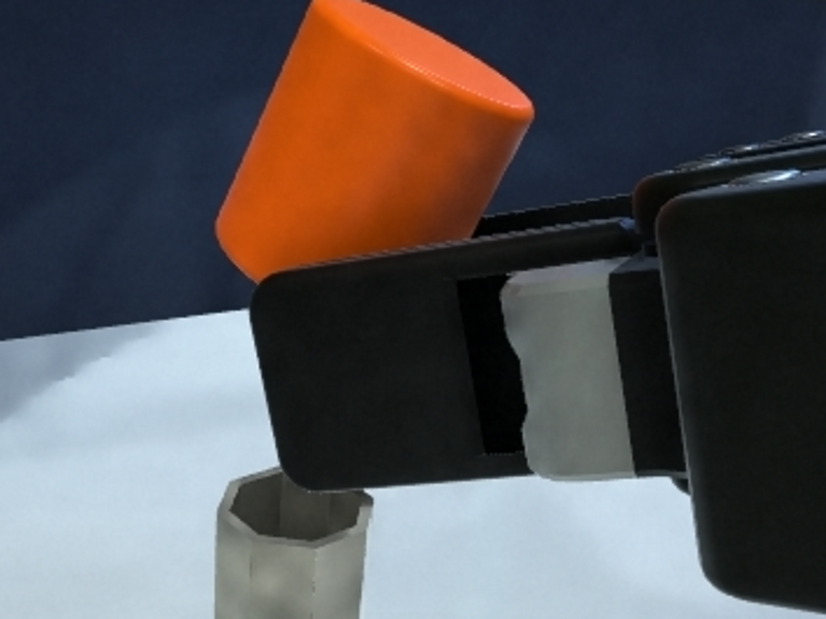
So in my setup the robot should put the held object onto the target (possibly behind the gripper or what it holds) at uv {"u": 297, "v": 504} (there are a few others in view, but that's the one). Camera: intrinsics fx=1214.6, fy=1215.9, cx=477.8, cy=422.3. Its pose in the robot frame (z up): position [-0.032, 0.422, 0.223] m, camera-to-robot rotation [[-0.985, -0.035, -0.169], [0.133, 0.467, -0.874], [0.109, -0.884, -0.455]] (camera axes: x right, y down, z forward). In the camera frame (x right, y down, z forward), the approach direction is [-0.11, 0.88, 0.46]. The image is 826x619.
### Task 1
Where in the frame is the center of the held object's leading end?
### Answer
(320, 276)
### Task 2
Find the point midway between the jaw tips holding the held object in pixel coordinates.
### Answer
(327, 345)
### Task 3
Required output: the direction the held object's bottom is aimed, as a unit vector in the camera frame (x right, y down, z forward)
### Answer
[-0.46, 0.80, 0.38]
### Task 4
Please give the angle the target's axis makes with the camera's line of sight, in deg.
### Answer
58.4°
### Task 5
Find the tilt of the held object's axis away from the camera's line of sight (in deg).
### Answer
70.1°
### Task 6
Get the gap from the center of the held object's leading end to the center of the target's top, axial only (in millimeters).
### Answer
30.7 mm
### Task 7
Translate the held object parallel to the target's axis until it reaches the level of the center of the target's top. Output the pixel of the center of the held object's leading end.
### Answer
(307, 519)
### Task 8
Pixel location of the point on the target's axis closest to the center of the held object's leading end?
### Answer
(309, 264)
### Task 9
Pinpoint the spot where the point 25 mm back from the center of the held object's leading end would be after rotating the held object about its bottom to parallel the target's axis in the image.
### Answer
(333, 36)
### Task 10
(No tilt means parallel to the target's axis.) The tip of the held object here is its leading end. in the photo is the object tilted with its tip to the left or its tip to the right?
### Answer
left
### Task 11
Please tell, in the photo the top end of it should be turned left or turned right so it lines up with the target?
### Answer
left
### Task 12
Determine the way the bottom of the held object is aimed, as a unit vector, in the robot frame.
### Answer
[0.36, -0.02, -0.93]
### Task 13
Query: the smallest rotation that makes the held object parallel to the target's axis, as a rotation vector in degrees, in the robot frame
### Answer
[1, 21, 0]
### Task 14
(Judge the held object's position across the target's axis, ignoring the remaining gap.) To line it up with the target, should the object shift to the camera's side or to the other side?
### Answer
the other side
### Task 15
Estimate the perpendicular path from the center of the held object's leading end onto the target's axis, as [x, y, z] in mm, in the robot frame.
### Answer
[1.2, -3.5, 0.0]
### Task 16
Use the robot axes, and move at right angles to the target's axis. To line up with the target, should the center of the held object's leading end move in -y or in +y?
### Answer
-y
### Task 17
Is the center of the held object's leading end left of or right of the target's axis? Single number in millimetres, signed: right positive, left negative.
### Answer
1.3
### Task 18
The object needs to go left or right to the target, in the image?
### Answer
Left
